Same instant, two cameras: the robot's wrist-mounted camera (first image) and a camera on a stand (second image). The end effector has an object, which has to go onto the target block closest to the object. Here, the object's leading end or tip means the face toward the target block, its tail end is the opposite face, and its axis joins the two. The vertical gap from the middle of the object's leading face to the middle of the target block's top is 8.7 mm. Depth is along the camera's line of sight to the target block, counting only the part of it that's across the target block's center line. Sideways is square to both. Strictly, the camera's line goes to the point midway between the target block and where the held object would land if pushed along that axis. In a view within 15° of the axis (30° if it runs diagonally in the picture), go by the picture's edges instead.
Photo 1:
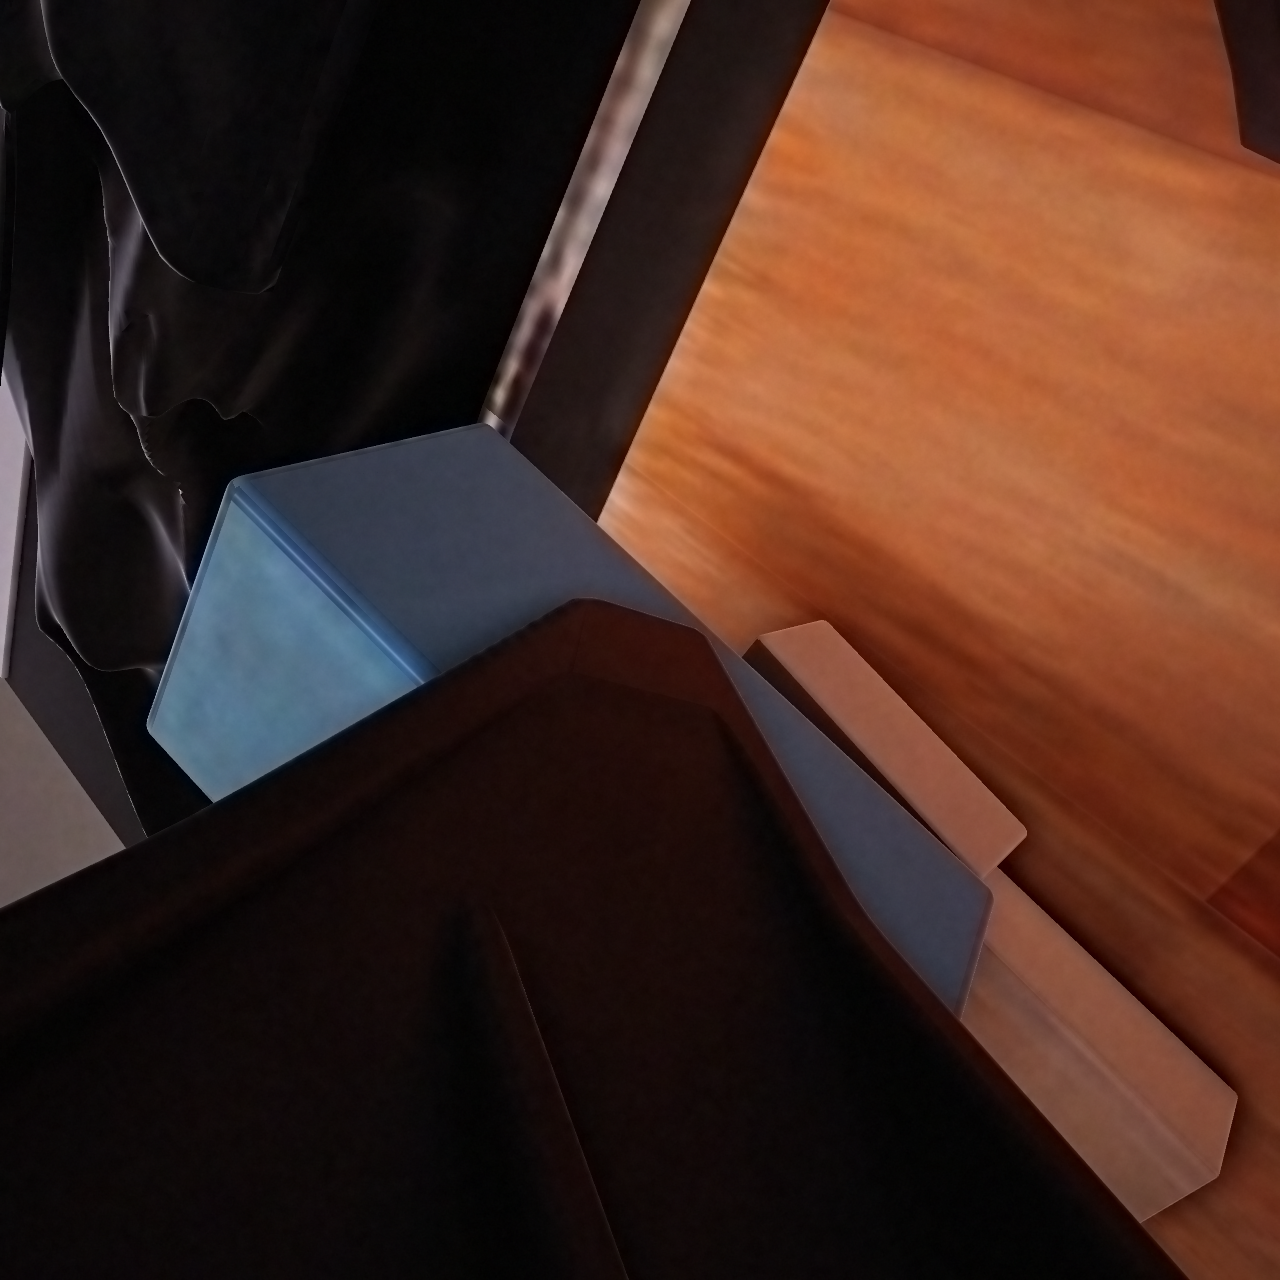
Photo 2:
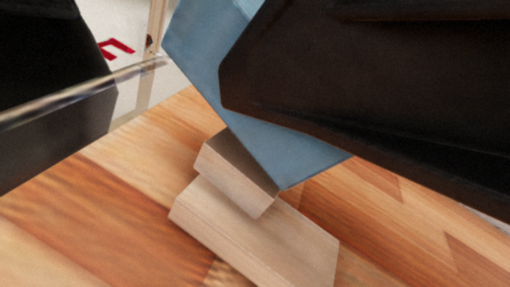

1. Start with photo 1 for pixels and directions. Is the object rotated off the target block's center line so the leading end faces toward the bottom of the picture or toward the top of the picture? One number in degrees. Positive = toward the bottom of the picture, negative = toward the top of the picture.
-14

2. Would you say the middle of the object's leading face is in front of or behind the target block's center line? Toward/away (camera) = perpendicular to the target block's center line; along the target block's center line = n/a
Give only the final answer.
behind

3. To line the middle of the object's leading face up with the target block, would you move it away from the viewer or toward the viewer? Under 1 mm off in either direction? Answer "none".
toward

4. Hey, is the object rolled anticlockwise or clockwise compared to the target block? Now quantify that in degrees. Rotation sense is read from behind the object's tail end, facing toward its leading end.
clockwise, 2°

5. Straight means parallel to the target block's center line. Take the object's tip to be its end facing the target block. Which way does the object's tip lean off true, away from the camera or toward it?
Away

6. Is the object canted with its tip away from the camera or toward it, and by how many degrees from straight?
Tip away from the camera, 3°

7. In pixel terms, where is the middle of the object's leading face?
(647, 737)

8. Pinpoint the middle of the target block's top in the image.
(769, 842)

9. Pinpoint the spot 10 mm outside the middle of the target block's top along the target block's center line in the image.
(712, 876)

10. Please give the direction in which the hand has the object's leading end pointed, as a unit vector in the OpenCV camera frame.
[0.48, -0.32, 0.82]

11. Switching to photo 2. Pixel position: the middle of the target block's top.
(258, 149)

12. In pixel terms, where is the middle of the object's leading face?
(244, 106)

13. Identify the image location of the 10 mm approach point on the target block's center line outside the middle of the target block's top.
(271, 130)

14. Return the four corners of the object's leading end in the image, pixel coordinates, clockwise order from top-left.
(158, 45), (214, 37), (310, 153), (281, 194)

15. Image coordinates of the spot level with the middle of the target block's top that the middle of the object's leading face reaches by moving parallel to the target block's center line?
(235, 123)

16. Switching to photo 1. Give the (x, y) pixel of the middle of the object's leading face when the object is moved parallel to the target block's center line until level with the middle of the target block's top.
(700, 719)

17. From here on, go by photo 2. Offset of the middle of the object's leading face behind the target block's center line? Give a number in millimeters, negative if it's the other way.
6

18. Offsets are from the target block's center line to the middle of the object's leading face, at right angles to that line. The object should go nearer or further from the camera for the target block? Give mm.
Nearer, 6 mm.
